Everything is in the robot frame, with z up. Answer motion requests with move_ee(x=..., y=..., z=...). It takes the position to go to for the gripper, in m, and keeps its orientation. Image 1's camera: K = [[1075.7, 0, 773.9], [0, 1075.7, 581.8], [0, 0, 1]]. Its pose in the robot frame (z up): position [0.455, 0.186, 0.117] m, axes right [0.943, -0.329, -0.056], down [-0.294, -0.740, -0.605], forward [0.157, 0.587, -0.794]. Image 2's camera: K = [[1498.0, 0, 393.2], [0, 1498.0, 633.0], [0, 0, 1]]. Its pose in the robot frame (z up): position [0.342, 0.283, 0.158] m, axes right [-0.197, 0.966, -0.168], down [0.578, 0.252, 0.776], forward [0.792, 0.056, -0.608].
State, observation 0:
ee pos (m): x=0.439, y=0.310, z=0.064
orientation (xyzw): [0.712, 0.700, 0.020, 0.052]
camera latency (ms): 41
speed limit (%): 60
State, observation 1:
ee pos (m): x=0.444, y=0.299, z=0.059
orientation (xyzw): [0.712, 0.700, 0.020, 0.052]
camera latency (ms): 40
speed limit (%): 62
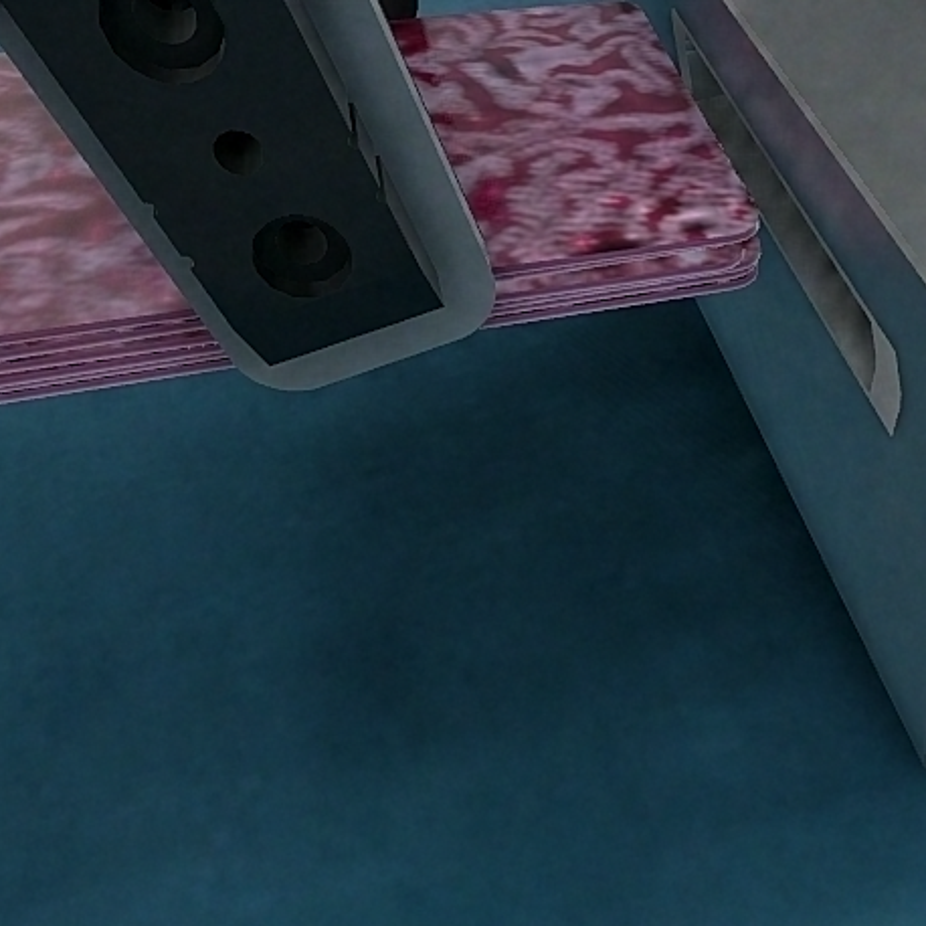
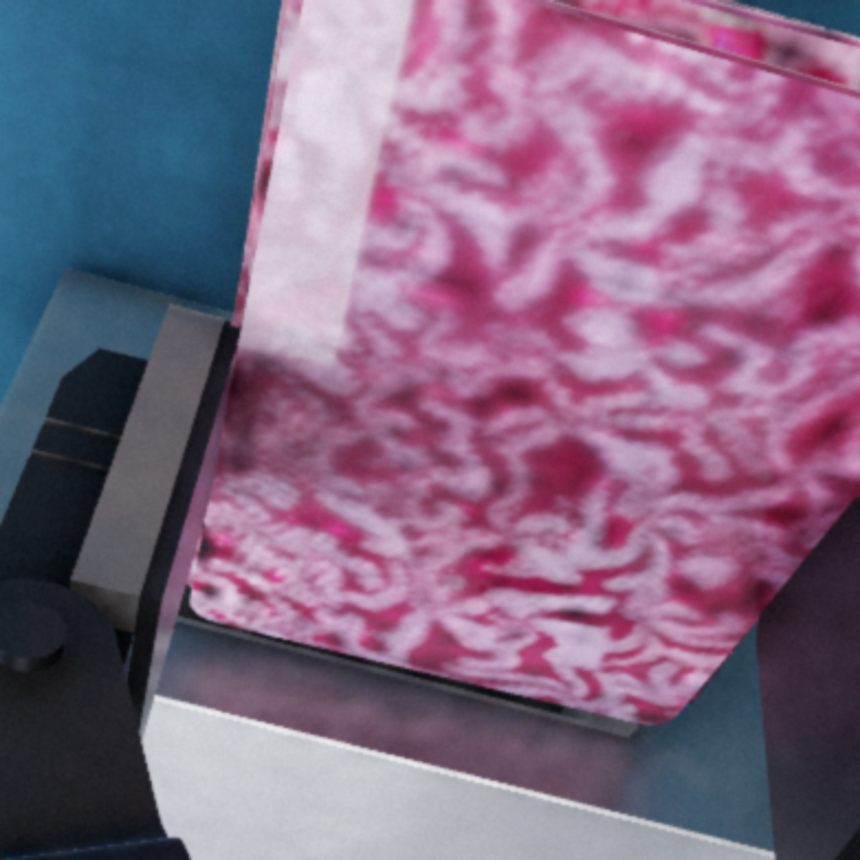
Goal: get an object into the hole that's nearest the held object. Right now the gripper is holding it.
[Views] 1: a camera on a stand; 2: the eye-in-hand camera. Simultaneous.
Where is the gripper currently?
x=0.444, y=0.299, z=0.059
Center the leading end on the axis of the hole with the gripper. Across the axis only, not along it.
move_ee(x=0.444, y=0.289, z=0.055)
